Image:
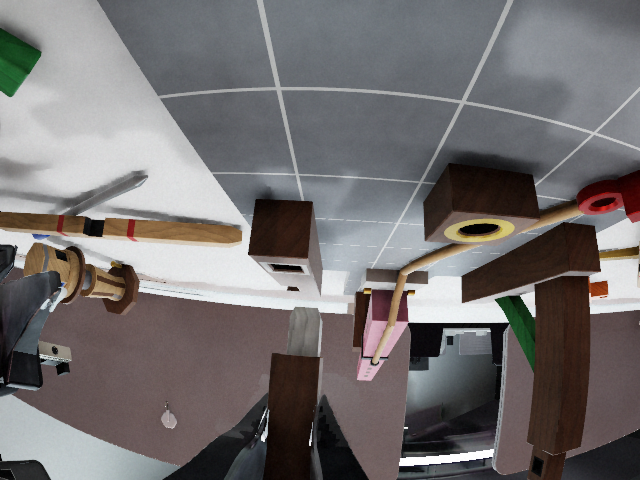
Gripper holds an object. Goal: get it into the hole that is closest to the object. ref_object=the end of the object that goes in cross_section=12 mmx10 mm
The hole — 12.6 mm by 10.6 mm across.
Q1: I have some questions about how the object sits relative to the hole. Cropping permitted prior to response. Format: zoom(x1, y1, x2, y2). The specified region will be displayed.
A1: zoom(180, 220, 430, 470)
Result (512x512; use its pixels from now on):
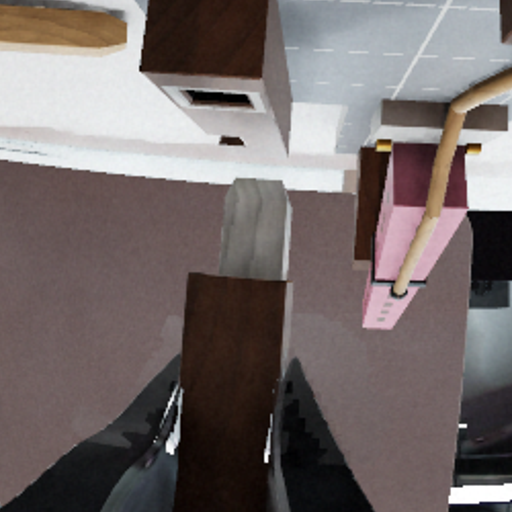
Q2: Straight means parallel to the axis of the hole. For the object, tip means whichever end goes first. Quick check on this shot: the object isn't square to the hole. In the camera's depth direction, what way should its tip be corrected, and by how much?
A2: Toward the camera, 4°
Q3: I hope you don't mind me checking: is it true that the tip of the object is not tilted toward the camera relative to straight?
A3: Yes
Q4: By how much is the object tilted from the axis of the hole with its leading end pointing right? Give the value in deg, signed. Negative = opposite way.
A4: 0
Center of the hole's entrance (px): (216, 100)
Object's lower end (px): (261, 182)
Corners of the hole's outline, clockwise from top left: (175, 89), (246, 94), (253, 109), (190, 105)
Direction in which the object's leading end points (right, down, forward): [0.07, -0.93, 0.35]
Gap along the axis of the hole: 13 mm
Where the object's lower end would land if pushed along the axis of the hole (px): (267, 106)
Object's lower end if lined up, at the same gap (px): (209, 177)
